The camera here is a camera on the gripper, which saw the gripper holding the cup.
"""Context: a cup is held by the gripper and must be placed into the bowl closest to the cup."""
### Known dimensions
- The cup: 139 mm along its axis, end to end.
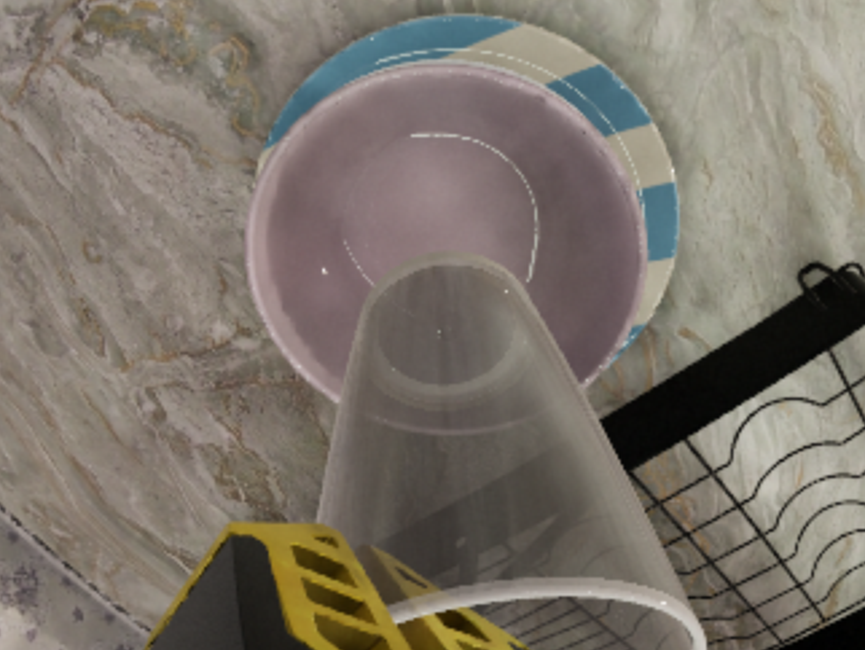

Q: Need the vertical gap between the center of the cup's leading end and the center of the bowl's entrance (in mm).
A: 22.2 mm
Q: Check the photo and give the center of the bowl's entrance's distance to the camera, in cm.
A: 25.2 cm
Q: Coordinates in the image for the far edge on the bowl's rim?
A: (418, 428)
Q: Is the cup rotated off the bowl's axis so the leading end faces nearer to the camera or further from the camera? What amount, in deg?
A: Nearer, 2.7°
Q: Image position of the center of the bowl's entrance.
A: (441, 273)
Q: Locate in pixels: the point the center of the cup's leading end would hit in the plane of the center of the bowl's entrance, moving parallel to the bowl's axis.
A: (450, 299)
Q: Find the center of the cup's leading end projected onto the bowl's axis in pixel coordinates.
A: (437, 300)
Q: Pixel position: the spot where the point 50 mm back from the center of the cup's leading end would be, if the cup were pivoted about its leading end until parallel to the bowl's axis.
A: (434, 412)
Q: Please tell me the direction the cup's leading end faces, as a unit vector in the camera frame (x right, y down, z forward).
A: [-0.08, -0.55, 0.83]
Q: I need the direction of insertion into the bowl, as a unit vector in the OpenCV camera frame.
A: [0.07, -0.50, 0.86]
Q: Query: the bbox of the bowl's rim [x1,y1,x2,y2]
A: [251, 76, 639, 430]
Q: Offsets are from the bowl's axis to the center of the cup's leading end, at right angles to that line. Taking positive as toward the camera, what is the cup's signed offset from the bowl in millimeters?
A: -9.9 mm
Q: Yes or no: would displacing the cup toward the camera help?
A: Yes
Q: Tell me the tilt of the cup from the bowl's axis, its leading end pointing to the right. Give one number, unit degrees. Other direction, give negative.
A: -9.0
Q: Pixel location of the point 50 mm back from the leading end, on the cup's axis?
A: (460, 421)
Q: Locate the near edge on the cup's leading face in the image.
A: (459, 249)
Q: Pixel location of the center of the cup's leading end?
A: (446, 327)
